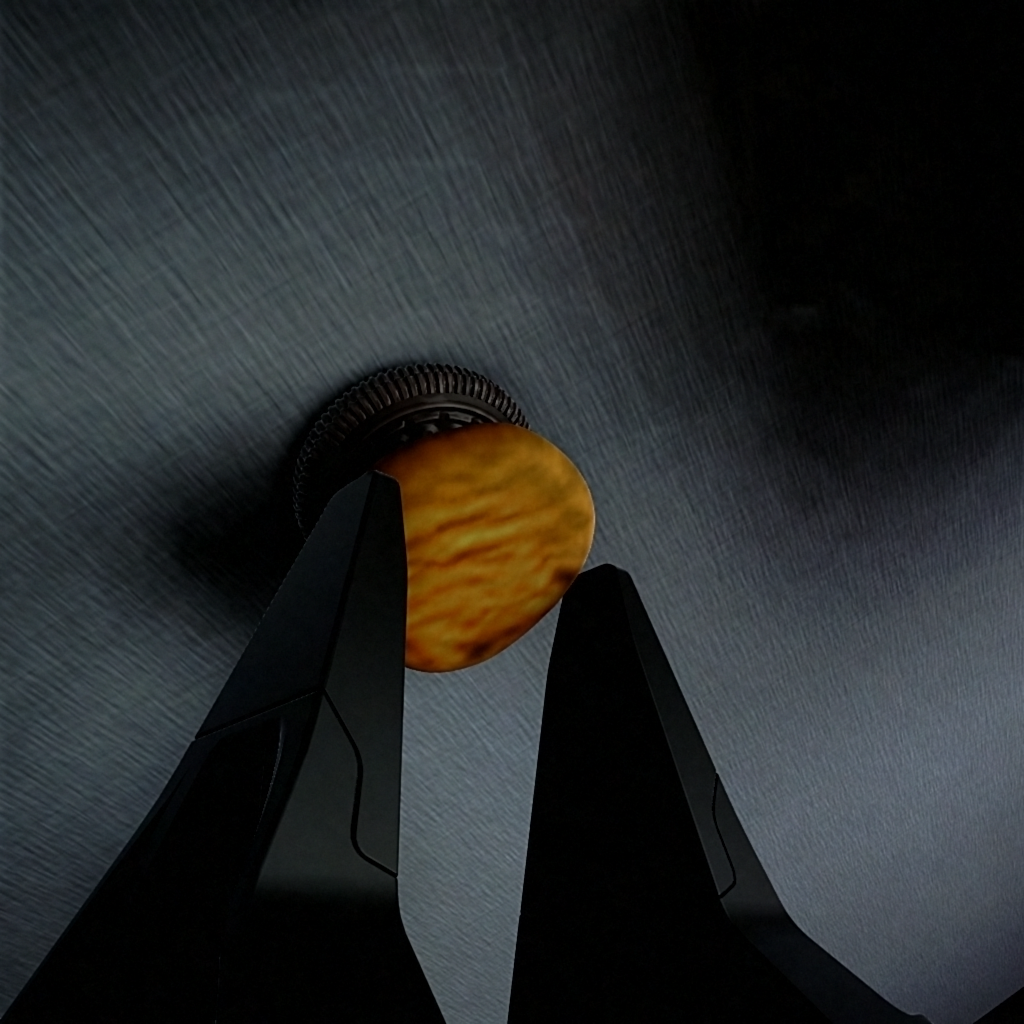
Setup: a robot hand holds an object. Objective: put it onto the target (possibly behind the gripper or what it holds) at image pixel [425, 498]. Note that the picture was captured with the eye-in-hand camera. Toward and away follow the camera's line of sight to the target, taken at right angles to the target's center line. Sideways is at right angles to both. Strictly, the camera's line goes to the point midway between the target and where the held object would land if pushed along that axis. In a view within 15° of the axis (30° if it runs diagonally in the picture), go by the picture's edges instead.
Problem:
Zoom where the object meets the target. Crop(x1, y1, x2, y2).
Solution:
crop(170, 330, 670, 830)
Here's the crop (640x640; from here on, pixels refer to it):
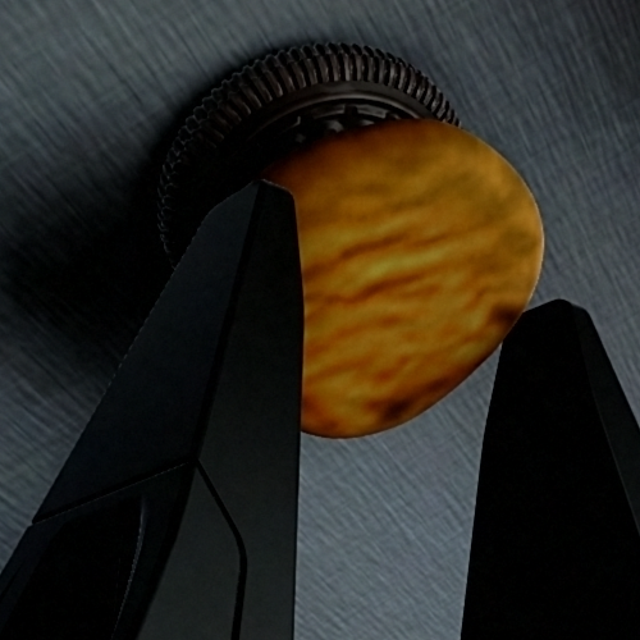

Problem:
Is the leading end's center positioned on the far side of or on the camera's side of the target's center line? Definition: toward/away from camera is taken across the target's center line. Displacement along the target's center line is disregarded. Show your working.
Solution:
Leading end at [365, 273], target at [326, 216]
Gap along the axis ≈ 17.1 mm
Pushed straight on, it lands at [319, 201]
Its miss has a component of 16.1 px towards the camera
Scale that way ≈ 5.93 px/mm
Offset = 16.1 / 5.93 = 2.7 mm
Final answer: camera's side

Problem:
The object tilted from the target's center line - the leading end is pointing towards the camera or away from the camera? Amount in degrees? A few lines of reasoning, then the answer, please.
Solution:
Leading end at [365, 273]
10 mm back along its center line: [397, 320]
If it were straight, that would be at [396, 321]
The difference has a component of 0.5 px towards the camera
At about 6.19 px/mm, that's 0.5 / 6.19 = 0.1 mm
Its back end leans asin(0.1 / 10) = 1° that way, so its leading end points away from the camera
Final answer: 1° away

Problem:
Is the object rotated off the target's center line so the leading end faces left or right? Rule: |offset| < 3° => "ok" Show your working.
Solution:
Leading end at [365, 273]
10 mm back along its center line: [397, 320]
If it were straight, that would be at [396, 321]
The difference has a component of 1.5 px right
At about 8.67 px/mm, that's 1.5 / 8.67 = 0.2 mm
Its back end leans asin(0.2 / 10) = 1° that way, so its leading end points left
Final answer: ok

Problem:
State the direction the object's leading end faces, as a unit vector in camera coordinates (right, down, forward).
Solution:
[-0.42, -0.52, 0.75]

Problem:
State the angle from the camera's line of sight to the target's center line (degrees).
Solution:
38

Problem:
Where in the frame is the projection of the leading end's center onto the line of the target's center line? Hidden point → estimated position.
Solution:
[372, 288]

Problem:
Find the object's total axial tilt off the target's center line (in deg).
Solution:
1
